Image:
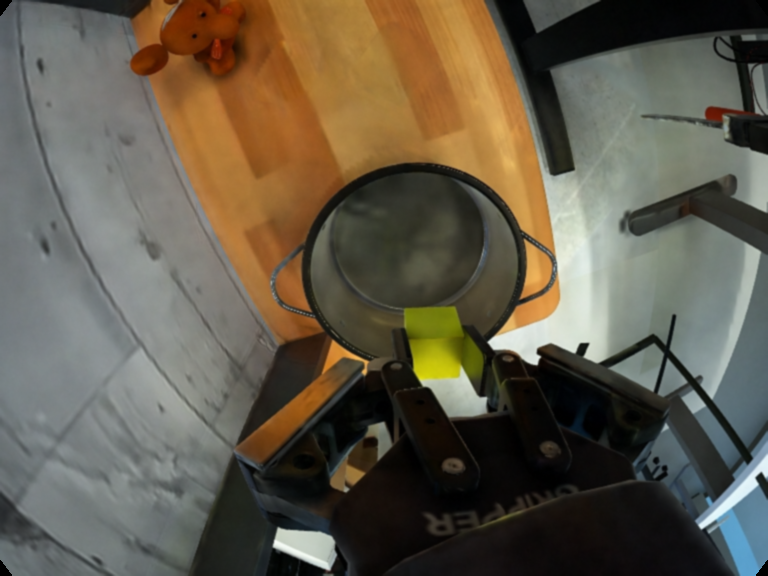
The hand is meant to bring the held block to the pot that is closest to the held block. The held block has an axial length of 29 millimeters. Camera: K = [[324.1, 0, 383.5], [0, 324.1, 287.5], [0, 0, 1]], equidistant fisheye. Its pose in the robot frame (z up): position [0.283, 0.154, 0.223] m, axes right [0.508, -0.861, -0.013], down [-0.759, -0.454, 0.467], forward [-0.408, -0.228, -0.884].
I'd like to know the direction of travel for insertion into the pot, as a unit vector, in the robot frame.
[0.00, 0.00, -1.00]
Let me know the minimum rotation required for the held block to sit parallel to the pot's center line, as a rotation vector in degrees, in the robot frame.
[0, 1, 0]
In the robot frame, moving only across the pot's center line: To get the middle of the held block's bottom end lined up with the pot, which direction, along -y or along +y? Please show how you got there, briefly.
Move right ≈ -2.4 mm, along [0.68, -0.73, 0.00]
Move farther from the camera ≈ -29.8 mm, along [-0.73, -0.68, 0.00]
y: -2.4 × -0.73 + -29.8 × -0.68 = 22.0 mm
Answer: +y
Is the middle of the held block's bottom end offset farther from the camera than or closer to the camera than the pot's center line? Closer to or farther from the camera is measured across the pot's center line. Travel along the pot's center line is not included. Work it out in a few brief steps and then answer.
Leading end at (429, 327), pot at (416, 281)
Gap along the axis ≈ 2.9 mm
Pushed straight in, it lands at (428, 324)
Its miss has a component of 44.3 px farther from the camera
Scale that way ≈ 1.49 px/mm
Offset = 44.3 / 1.49 = 29.7 mm
Answer: Farther
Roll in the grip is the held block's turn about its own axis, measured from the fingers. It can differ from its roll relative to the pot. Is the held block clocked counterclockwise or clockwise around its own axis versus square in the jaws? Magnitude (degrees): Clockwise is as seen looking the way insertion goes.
Counterclockwise, 1°
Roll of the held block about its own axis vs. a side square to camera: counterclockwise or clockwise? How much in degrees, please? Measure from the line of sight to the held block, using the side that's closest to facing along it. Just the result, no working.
Clockwise, 10°
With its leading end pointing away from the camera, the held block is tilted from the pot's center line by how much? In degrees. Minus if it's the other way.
-1
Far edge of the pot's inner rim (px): (431, 362)
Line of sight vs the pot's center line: 27°
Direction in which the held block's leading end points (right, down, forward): [0.02, -0.48, 0.88]
